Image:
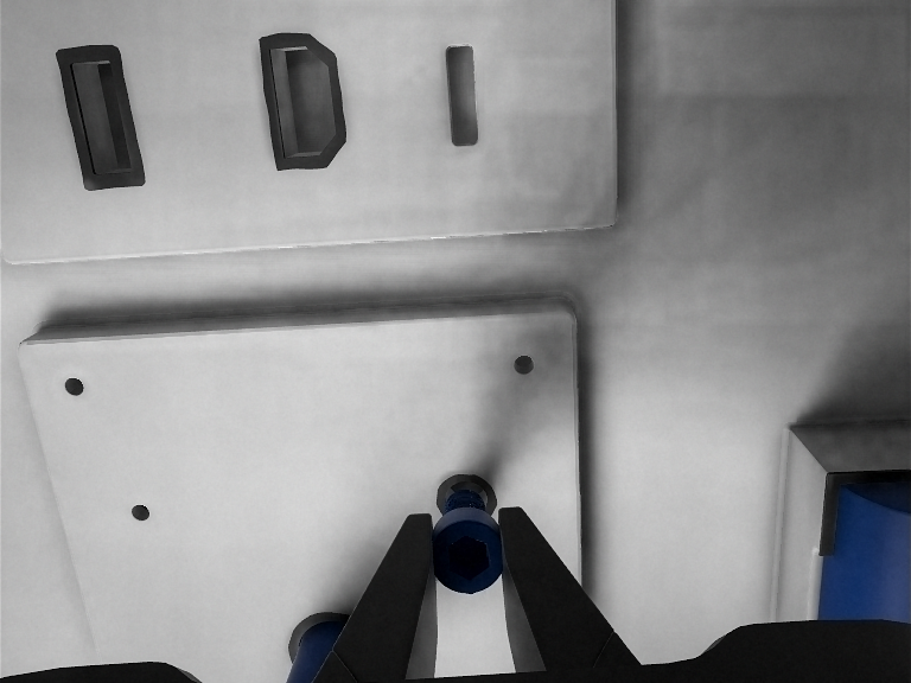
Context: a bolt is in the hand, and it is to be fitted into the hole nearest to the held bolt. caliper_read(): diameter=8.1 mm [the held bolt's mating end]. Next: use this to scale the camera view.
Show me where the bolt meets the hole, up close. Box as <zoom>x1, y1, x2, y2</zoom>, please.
<zoom>350, 450, 540, 640</zoom>
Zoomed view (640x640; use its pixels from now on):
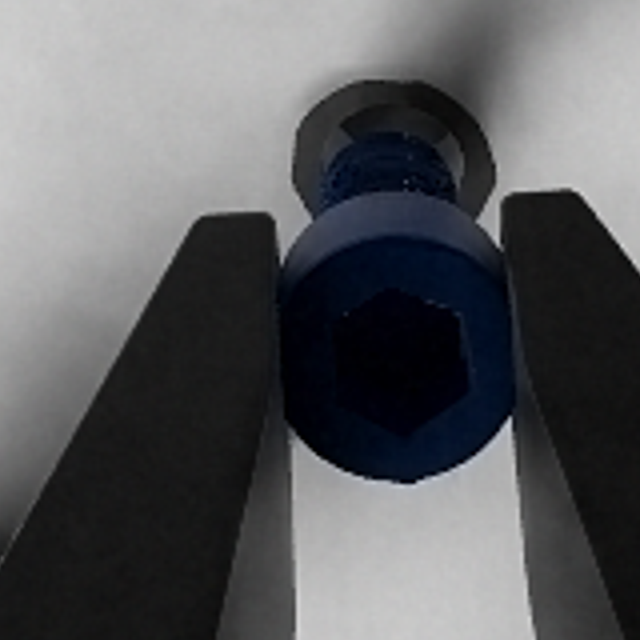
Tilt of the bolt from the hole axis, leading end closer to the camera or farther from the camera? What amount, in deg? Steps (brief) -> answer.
If it were straight, the bolt would be seen about 31° from end-on
It's seen about 17° from end-on
Its rear end leans 31 - 17 = 14° closer to the camera, so its leading end points farther from the camera
=> Farther, 14°
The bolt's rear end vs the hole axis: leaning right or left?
Right
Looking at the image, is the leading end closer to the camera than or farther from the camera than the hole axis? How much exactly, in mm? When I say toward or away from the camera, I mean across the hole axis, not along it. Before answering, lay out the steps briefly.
Leading end at [387, 195], hole at [392, 167]
Gap along the axis ≈ 3.1 mm
Pushed straight in, it lands at [389, 168]
Its miss has a component of 1.0 px farther from the camera
Scale that way ≈ 14.35 px/mm
Offset = 1.0 / 14.35 = 0.1 mm
=> Farther, 0.1 mm
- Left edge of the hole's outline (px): [319, 162]
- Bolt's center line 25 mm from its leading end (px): [395, 339]
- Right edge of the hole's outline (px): [464, 172]
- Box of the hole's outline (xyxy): [320, 104, 463, 229]
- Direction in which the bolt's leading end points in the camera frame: [0.00, -0.08, 1.00]
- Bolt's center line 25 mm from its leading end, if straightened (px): [371, 452]
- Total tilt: 15°
